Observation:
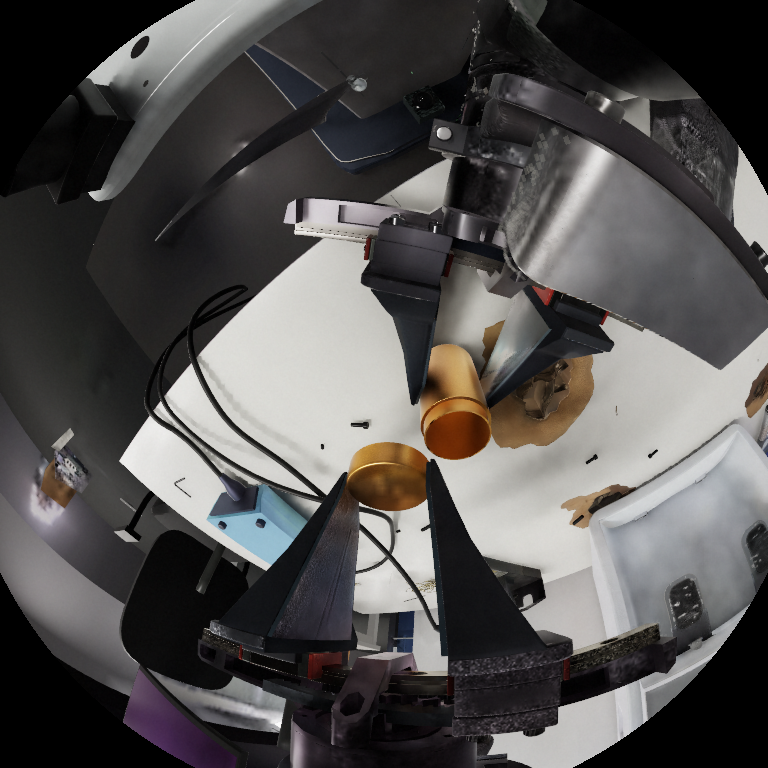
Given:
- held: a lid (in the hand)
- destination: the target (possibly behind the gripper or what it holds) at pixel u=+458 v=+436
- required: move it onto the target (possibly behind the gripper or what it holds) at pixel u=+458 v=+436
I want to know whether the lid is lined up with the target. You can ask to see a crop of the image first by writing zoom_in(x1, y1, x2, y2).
zoom_in(280, 260, 560, 540)
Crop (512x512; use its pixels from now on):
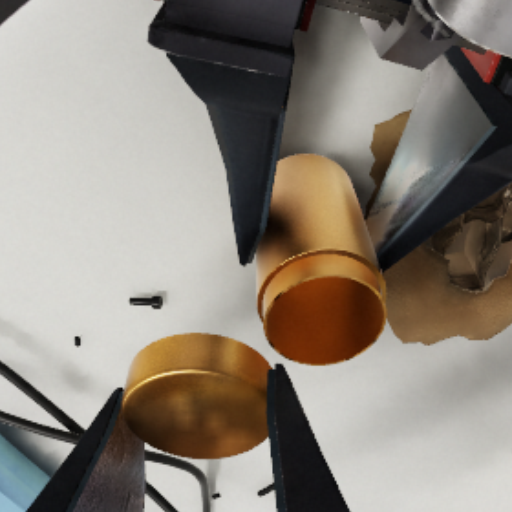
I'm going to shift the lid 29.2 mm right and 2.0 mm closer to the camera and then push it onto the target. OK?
Yes. It's already straight, so go ahead.
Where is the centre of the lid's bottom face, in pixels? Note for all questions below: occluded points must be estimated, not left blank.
(201, 384)
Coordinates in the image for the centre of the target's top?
(325, 323)
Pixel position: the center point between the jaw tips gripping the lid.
(200, 379)
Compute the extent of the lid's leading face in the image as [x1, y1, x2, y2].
[128, 332, 275, 426]
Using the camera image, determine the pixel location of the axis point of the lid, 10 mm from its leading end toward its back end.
(198, 419)
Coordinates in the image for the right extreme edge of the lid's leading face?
(276, 382)
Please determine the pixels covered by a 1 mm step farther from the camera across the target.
3.0
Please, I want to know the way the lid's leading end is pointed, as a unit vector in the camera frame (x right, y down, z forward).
[0.09, -0.55, 0.83]
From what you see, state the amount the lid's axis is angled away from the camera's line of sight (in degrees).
51
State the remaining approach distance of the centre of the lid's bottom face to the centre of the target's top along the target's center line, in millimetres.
16.4 mm
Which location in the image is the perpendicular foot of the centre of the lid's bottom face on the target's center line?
(333, 374)
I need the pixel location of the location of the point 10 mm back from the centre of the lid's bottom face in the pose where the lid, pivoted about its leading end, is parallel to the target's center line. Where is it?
(198, 419)
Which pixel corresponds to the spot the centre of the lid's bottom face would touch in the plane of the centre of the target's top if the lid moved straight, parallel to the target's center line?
(206, 333)
